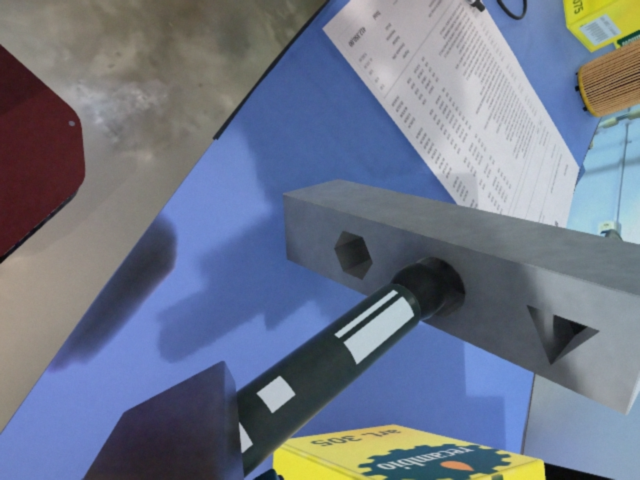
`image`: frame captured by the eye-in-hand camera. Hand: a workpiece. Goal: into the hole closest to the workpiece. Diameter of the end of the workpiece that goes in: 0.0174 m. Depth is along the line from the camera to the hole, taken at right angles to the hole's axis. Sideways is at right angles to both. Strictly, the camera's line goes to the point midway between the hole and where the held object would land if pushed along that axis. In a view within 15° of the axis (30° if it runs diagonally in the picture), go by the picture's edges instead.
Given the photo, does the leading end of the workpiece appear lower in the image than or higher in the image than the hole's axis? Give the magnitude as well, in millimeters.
higher, 2.4 mm

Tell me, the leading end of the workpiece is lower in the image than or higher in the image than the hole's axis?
higher

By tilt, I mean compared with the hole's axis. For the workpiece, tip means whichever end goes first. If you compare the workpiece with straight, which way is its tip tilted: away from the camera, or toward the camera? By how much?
Toward the camera, 5 degrees

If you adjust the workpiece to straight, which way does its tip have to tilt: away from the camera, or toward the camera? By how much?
Away from the camera, 5 degrees

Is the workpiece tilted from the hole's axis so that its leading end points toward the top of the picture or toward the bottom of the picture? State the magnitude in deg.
up, 6 degrees

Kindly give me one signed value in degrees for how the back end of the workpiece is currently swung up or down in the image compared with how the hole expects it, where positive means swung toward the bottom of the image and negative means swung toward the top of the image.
+6°

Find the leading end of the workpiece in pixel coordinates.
(426,284)

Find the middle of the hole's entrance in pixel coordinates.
(435,287)

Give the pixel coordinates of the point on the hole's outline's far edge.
(415,299)

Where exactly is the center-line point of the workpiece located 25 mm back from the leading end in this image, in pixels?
(378,322)

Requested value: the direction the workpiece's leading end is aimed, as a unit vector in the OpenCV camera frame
[0.71, -0.39, 0.58]

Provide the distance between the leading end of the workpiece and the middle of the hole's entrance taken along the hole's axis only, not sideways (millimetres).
3.6 mm

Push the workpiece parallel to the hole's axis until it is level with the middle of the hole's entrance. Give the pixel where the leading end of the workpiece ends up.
(432,280)

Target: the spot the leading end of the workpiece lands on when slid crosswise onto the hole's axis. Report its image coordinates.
(429,290)

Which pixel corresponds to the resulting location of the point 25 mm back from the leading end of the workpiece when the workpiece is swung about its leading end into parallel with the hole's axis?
(377,313)
